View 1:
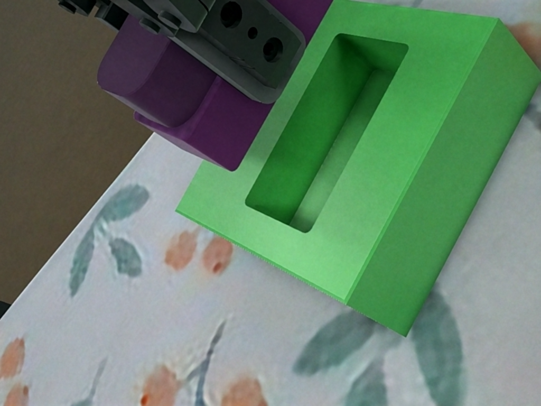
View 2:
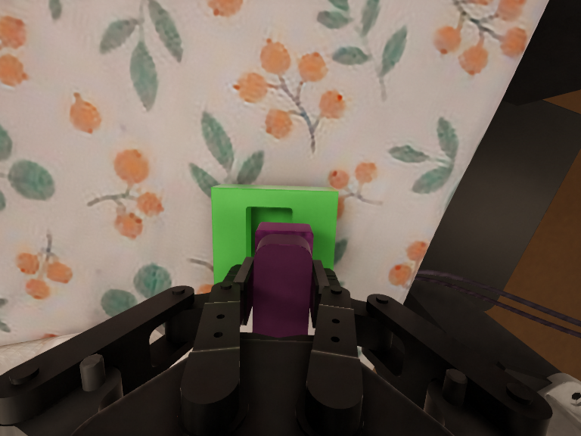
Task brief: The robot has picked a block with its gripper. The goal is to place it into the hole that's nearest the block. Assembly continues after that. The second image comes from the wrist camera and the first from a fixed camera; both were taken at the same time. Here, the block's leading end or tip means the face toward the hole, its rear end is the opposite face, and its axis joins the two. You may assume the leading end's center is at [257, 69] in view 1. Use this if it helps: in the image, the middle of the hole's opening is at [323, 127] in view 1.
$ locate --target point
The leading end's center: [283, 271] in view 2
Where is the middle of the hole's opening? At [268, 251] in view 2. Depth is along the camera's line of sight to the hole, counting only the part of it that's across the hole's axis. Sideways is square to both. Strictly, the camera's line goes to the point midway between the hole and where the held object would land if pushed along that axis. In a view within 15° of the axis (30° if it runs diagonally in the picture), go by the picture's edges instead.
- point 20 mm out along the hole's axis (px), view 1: [283, 95]
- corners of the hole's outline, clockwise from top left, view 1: [337, 32], [411, 44], [308, 235], [242, 204]
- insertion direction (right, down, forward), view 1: [0.63, 0.40, 0.67]
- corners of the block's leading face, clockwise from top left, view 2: [259, 221], [310, 223], [304, 317], [257, 315]
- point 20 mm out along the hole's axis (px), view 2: [265, 261]
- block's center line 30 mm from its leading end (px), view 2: [281, 295]
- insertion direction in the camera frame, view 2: [0.01, -0.20, 0.98]
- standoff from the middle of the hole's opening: 24.2 mm
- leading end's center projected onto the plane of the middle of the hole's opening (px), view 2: [284, 257]
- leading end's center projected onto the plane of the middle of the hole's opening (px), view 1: [306, 108]
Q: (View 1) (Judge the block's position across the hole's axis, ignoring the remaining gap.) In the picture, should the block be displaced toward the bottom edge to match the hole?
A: Yes
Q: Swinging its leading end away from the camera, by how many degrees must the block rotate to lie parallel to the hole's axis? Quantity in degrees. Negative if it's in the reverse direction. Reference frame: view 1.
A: 1.1
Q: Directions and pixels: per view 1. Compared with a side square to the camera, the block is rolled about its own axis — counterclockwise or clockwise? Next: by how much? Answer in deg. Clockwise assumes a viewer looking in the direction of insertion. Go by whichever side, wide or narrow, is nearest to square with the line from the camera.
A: counterclockwise, 14.1°
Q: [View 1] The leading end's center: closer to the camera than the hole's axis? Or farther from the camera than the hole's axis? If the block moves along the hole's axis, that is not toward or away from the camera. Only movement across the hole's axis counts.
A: farther
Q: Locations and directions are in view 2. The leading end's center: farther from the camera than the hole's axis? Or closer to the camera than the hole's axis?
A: farther
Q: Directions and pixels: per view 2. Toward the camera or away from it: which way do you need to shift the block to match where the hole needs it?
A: Toward
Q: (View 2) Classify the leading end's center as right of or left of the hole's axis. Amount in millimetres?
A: right, 12.0 mm
